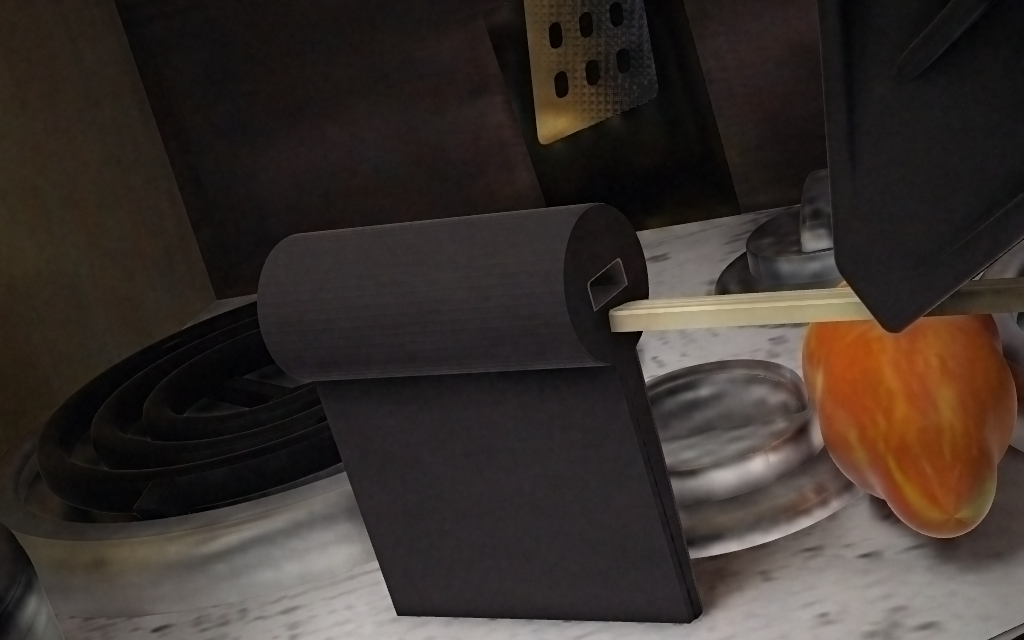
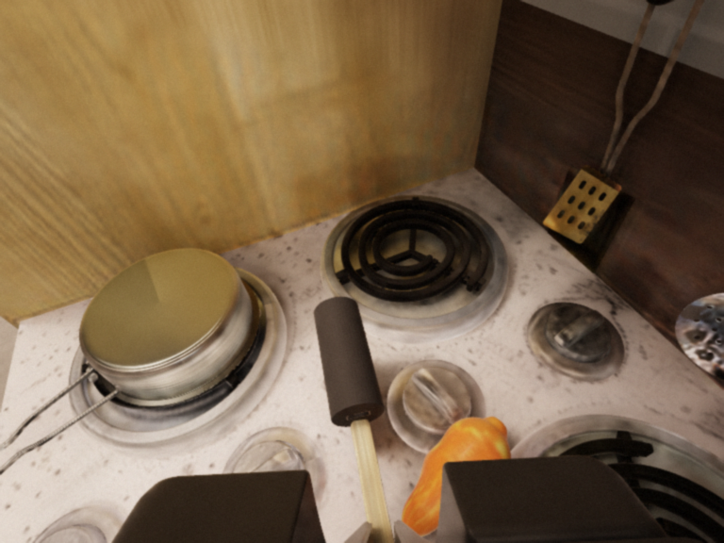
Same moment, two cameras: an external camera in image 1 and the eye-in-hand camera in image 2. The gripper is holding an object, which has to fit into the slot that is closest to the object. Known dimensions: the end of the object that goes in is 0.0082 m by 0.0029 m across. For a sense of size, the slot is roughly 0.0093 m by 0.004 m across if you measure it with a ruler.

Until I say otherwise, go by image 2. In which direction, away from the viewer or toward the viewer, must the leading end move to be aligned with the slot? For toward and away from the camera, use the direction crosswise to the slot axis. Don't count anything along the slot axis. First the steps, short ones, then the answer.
Image 2: leading end at (359, 421), slot at (358, 415)
Image 1: leading end at (620, 316), slot at (607, 283)
Let g be the gap along the axis, d the offset away from image 2's camera, and s the offset to the right in image 2
s ≈ 0.0 mm
In image 2 it looks 2.5 mm out along the axis: 0.93 g + 0.36 d = 2.5
In image 1 it looks 4.7 mm across the axis (down is positive): 0.93 d - 0.36 s = 4.7
Solving: g = 0.7 mm, d = 5.1 mm
So: toward
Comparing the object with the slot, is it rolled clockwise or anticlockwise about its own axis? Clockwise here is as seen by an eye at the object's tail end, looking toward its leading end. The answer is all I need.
clockwise
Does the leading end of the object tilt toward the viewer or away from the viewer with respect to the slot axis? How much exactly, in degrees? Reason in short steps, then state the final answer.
Leading end at (359, 421)
30 mm back along its center line: (374, 499)
If it were straight, that would be at (375, 498)
The difference has a component of 0.1 px away from the viewer
At about 0.58 px/mm, that's 0.1 / 0.58 = 0.2 mm
Its tail end leans asin(0.2 / 30) = 0° that way
So: 0°
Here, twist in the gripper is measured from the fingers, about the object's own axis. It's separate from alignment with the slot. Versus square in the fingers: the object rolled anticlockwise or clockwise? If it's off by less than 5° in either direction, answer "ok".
clockwise
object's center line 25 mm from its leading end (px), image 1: (777, 307)
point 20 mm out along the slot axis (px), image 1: (732, 274)
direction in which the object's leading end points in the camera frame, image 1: [-0.81, 0.05, 0.58]
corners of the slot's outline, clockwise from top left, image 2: (347, 416), (368, 411), (369, 414), (347, 419)
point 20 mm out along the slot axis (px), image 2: (368, 465)
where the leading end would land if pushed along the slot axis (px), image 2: (359, 419)
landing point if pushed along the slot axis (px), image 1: (616, 316)
